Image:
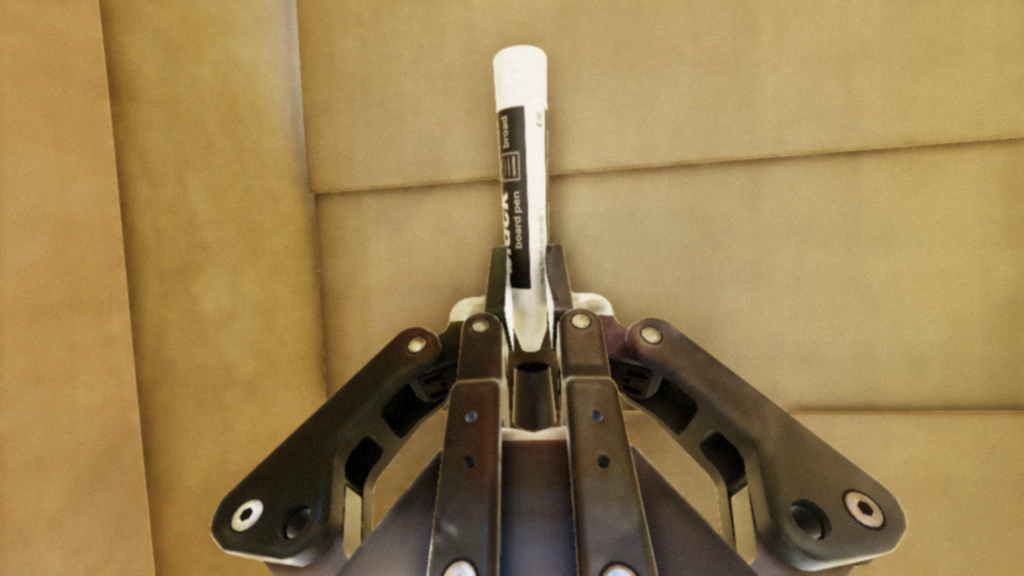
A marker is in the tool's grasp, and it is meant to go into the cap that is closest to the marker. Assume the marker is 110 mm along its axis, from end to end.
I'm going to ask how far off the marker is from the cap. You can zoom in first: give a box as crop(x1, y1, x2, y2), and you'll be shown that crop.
crop(440, 270, 590, 420)
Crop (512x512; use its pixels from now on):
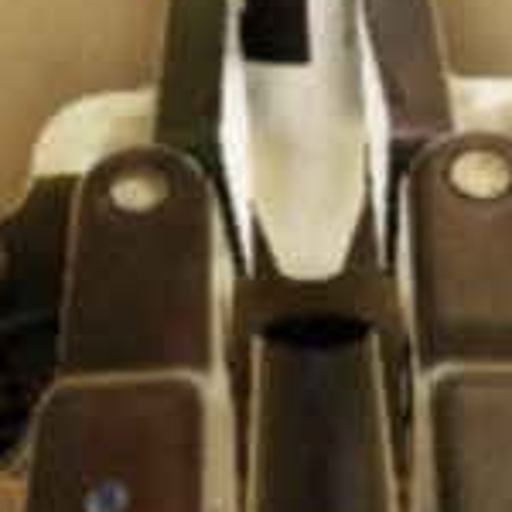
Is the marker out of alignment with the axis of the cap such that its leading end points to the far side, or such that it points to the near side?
Far side
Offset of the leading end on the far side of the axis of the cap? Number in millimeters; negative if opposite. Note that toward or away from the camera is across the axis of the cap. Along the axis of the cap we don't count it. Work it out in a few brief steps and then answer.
Leading end at (310, 265), cap at (315, 333)
Gap along the axis ≈ 7.6 mm
Pushed straight in, it lands at (312, 325)
Its miss has a component of 8.1 px to the far side
Scale that way ≈ 2.24 px/mm
Offset = 8.1 / 2.24 = 3.6 mm
Answer: 3.6
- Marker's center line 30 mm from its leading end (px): (301, 34)
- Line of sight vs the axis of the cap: 74°
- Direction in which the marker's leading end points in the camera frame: [0.05, 0.97, 0.25]
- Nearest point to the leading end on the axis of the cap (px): (312, 272)
